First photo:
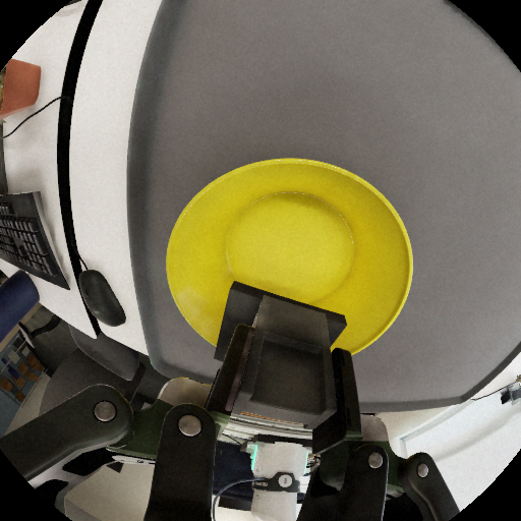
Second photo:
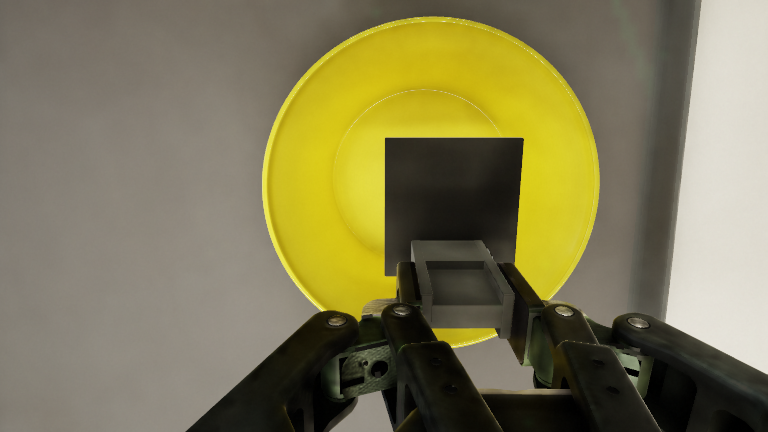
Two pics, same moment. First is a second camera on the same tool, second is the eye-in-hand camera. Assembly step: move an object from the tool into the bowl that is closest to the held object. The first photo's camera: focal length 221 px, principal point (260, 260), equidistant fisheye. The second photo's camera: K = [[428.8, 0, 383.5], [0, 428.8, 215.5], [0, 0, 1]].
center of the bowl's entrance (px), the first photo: (288, 298)
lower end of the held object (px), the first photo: (272, 340)
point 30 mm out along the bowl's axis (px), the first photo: (287, 331)
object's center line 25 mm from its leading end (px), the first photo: (266, 376)
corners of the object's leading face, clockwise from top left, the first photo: (234, 279), (345, 314), (299, 380), (214, 356)
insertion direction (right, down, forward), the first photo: [0.13, -0.51, 0.85]
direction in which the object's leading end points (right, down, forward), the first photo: [0.14, -0.41, 0.90]
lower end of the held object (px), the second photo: (450, 206)
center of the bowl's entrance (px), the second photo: (427, 198)
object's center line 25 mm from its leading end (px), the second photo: (459, 225)
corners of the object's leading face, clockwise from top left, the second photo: (384, 137), (522, 137), (509, 268), (384, 269)
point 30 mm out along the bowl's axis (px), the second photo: (431, 209)
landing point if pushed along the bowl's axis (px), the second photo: (442, 192)
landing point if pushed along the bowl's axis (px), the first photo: (276, 298)
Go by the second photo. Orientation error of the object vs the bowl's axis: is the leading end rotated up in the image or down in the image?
up
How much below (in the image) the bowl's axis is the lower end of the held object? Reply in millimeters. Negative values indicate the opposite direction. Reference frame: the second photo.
-2.9
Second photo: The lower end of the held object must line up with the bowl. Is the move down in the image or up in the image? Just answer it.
down
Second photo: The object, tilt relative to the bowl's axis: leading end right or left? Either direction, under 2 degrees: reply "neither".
left
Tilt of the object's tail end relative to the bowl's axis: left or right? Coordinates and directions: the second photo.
right
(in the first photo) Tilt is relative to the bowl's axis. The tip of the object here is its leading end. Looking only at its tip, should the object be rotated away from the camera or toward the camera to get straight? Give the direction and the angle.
Toward the camera, 6°
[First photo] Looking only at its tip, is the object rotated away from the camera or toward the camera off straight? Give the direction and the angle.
Away from the camera, 6°
